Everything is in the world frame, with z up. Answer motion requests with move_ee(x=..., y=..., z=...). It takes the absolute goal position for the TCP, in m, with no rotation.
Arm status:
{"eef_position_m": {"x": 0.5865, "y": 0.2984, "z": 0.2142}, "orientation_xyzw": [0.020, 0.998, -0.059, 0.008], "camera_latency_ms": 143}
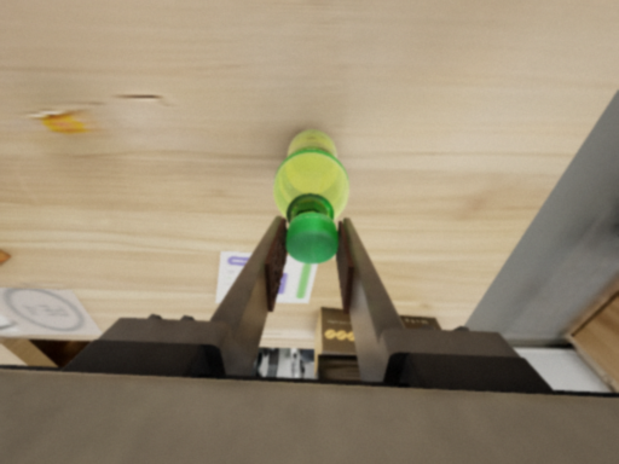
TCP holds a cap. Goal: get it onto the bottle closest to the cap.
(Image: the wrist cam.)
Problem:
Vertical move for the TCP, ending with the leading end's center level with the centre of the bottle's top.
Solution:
move_ee(x=0.5865, y=0.2984, z=0.2087)
